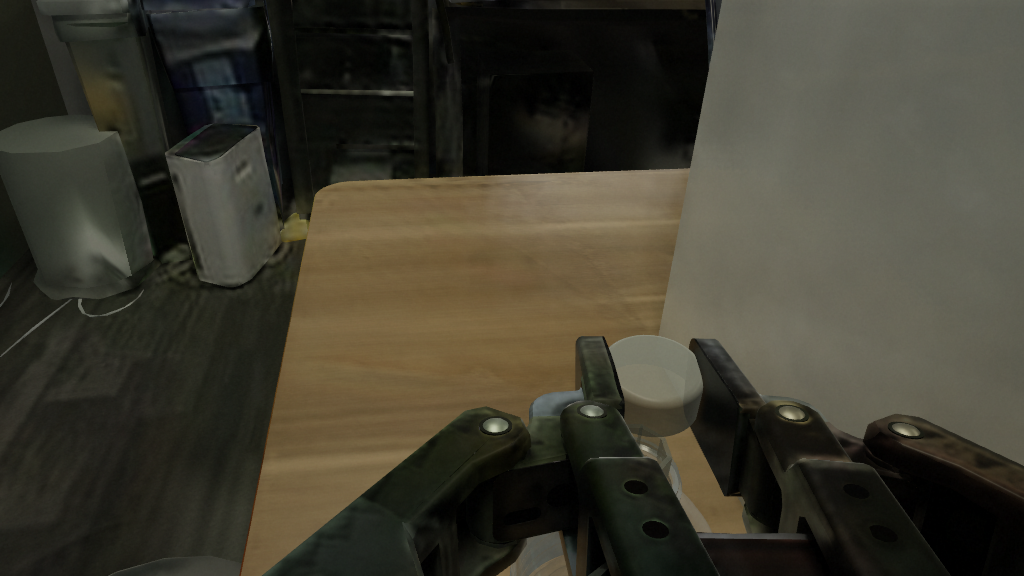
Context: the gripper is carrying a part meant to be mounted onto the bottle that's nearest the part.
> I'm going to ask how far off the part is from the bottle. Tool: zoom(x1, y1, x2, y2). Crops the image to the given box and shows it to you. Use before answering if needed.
zoom(550, 320, 780, 550)
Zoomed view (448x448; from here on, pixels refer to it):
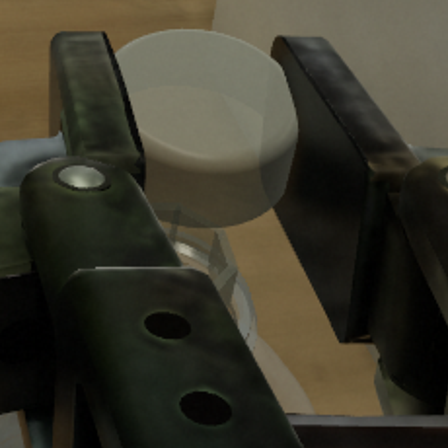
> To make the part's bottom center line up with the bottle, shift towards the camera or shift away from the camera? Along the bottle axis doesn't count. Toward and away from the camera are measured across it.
away
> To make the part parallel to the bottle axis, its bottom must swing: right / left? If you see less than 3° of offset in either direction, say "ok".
ok
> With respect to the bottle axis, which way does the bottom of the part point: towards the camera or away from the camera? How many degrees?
5° away
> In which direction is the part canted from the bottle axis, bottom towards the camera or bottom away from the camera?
away
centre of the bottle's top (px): [167, 249]
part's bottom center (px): [190, 152]
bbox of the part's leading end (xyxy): [92, 85, 290, 228]
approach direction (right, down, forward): [-0.04, 0.85, 0.53]
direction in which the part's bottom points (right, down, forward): [0.00, 0.80, 0.59]
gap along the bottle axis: 23.8 mm
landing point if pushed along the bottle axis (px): [165, 282]
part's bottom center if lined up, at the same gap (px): [191, 121]
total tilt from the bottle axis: 5°
